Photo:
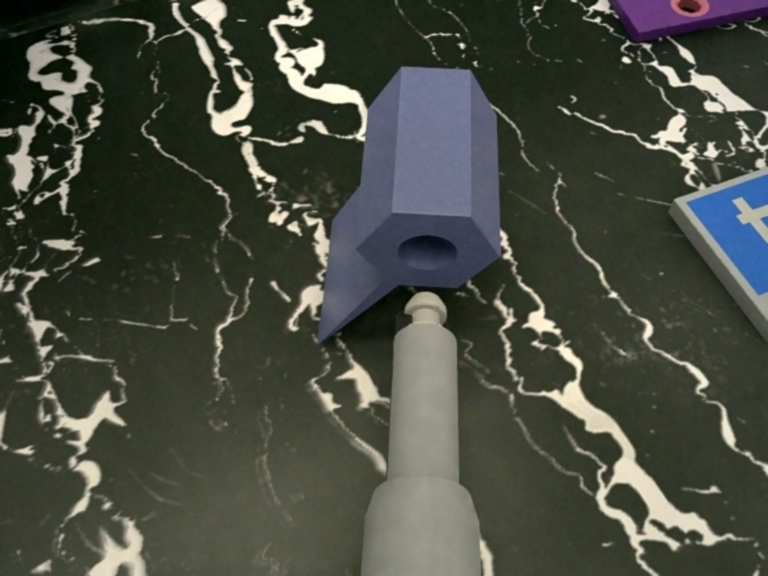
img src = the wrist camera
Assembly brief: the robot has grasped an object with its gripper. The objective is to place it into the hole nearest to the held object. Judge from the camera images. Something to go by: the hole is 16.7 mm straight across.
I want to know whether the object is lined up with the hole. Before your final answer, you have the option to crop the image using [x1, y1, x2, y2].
[260, 130, 620, 490]
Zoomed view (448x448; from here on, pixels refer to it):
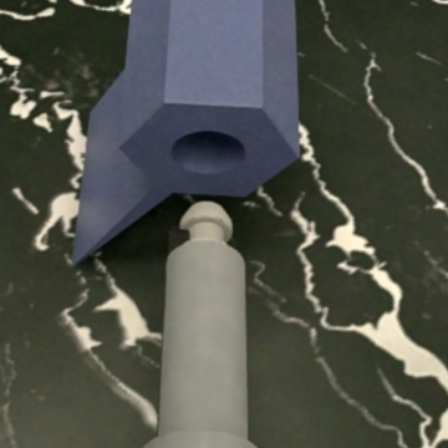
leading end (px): [206, 212]
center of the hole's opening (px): [208, 153]
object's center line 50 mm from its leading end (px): [202, 425]
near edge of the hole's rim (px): [209, 131]
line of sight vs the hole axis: 55 deg
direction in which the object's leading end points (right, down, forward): [0.05, -0.74, 0.67]
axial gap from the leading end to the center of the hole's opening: 15.4 mm
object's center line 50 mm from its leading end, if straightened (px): [198, 444]
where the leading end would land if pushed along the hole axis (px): [208, 153]
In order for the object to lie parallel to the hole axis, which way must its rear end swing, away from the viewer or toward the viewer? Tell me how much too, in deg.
away, 10 deg
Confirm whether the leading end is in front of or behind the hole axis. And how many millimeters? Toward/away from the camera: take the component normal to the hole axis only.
behind, 0.2 mm
